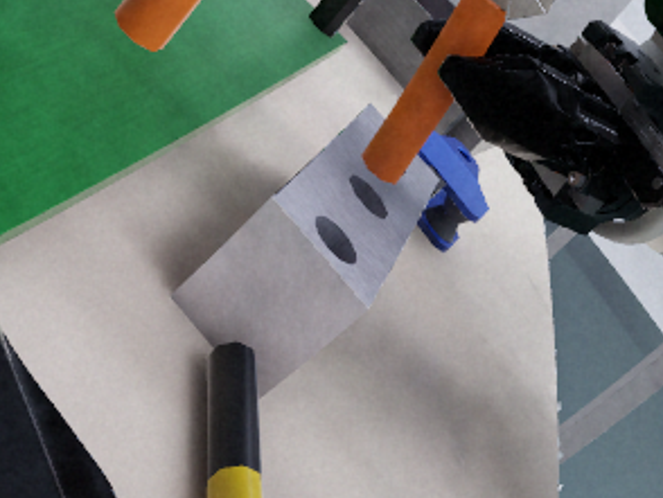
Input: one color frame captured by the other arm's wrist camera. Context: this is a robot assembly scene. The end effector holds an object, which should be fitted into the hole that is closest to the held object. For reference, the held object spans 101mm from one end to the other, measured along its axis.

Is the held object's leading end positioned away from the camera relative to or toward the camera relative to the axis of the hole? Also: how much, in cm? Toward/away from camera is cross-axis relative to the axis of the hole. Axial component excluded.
Unclear from this view: somewhere between 0.7 cm toward and 0.3 cm away. A closer look or another angle would help.

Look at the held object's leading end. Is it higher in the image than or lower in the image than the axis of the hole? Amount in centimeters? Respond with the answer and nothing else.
higher, 0.4 cm

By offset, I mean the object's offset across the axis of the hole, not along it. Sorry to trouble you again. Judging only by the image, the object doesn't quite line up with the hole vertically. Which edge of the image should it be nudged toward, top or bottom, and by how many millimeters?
Bottom, 4 mm

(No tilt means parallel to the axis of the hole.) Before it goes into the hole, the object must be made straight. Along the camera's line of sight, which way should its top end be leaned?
Away from the camera

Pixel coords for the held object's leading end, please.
[380, 167]

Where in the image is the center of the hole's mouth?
[368, 196]

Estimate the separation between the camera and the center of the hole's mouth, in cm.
35.2 cm

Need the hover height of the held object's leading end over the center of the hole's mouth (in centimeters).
1.0 cm

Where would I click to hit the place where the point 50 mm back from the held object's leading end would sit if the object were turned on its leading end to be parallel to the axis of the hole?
[482, 58]

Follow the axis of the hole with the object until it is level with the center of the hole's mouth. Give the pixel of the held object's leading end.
[361, 186]
